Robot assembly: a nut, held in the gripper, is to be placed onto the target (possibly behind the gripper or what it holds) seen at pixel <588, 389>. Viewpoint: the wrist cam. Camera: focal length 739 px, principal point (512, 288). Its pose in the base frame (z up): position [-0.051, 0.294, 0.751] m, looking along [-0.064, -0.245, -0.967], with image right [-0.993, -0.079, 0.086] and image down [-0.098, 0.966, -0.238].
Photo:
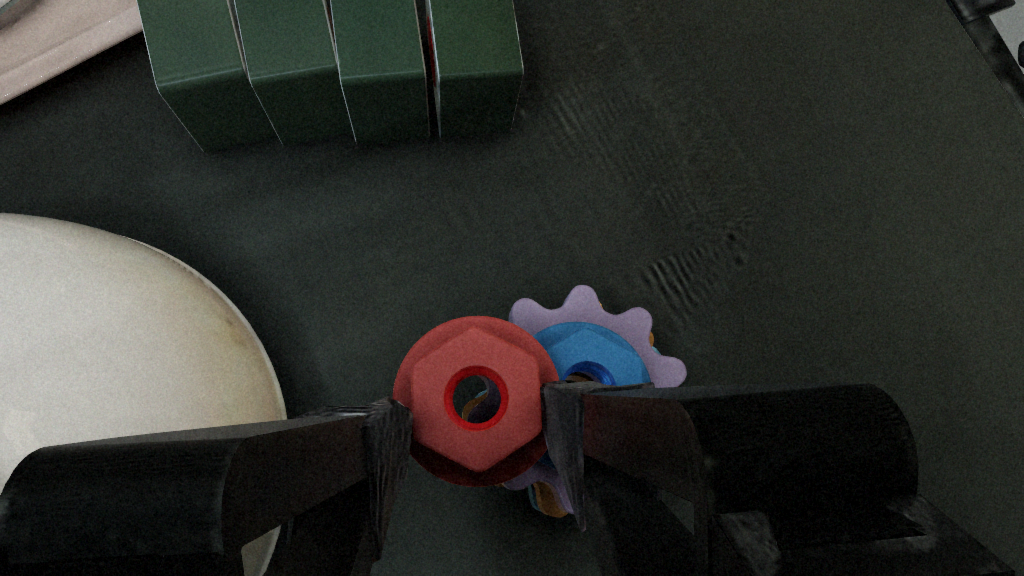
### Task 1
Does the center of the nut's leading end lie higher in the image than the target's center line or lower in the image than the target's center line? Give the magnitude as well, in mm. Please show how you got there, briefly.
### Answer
Leading end at (477, 399), target at (588, 389)
Gap along the axis ≈ 2.7 mm
Pushed straight on, it lands at (476, 401)
Its miss has a component of 12.3 px down in the image
Scale that way ≈ 4.75 px/mm
Offset = 12.3 / 4.75 = 2.6 mm
Final answer: Lower, 2.6 mm
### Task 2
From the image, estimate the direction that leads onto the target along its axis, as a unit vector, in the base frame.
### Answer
[0.00, 0.00, -1.00]
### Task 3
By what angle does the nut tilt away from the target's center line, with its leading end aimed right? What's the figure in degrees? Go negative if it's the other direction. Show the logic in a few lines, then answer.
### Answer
Leading end at (477, 399)
10 mm back along its center line: (476, 398)
If it were straight, that would be at (479, 395)
The difference has a component of 3.0 px left
At about 5.18 px/mm, that's 3.0 / 5.18 = 0.6 mm
Its tail end leans asin(0.6 / 10) = 3° that way, so its leading end points right
Final answer: 3
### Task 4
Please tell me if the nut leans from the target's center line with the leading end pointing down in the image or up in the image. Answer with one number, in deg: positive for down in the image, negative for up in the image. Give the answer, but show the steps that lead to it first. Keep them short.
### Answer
Leading end at (477, 399)
10 mm back along its center line: (476, 398)
If it were straight, that would be at (479, 395)
The difference has a component of 3.5 px down in the image
At about 5.21 px/mm, that's 3.5 / 5.21 = 0.7 mm
Its tail end leans asin(0.7 / 10) = 4° that way, so its leading end points up in the image
Final answer: -4
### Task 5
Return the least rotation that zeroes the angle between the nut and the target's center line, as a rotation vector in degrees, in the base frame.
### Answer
[4, -3, 0]
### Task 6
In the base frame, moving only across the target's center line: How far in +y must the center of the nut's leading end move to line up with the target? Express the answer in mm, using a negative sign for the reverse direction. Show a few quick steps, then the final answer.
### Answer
Move right ≈ 23.9 mm, along [-1.00, -0.08, 0.00]
Move down in the image ≈ -2.6 mm, along [-0.08, 1.00, 0.00]
y: 23.9 × -0.08 + -2.6 × 1.0 = -4.5 mm
Final answer: -4.5
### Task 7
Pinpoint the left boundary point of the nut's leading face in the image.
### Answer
(393, 399)
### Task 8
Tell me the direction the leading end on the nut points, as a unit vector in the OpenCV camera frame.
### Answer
[-0.03, 0.17, 0.98]
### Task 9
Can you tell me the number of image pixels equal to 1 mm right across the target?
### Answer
4.6
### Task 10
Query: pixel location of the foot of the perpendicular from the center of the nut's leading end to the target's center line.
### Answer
(591, 388)
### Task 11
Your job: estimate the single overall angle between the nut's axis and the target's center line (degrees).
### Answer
5 deg
